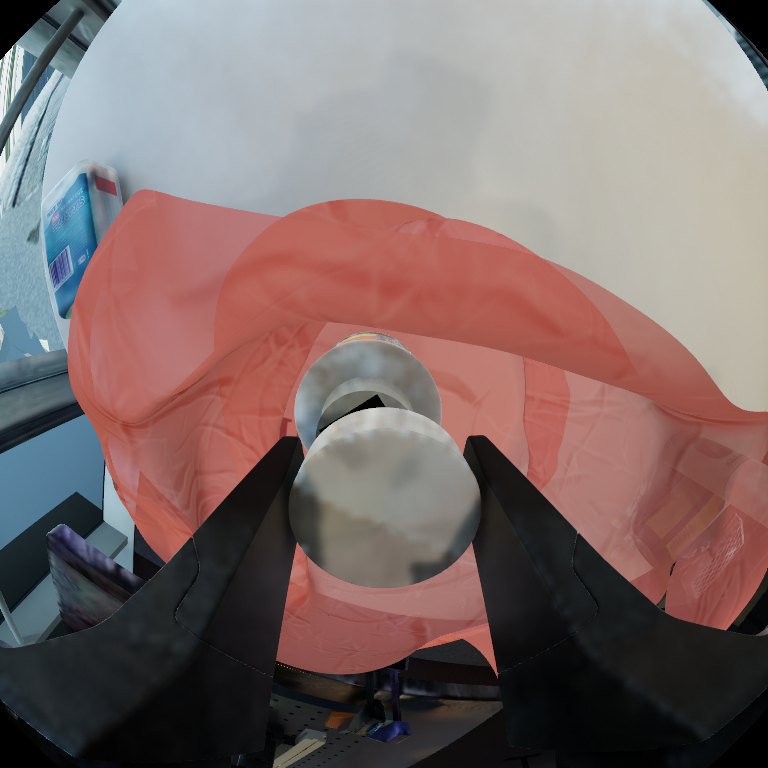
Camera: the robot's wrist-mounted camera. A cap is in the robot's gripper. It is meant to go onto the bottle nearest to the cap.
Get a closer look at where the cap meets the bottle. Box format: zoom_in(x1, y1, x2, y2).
zoom_in(220, 340, 480, 600)
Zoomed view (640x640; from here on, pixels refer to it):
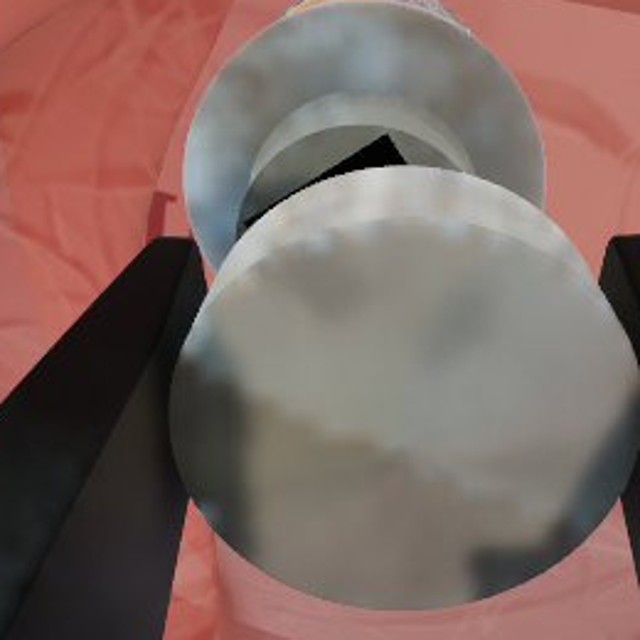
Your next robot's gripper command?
Move the cap 4.7 mm to the left and 2.2 mm toward the viewer. Then slide it straight on.
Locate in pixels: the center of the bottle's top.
(360, 248)
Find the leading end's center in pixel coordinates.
(404, 363)
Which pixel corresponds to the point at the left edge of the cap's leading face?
(201, 358)
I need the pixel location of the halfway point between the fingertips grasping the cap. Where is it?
(382, 277)
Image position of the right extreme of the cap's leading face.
(605, 358)
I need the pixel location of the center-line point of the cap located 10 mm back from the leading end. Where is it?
(406, 418)
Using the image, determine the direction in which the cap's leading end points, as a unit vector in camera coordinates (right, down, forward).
[-0.02, -0.20, 0.98]
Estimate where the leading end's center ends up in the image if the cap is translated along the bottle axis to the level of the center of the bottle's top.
(398, 264)
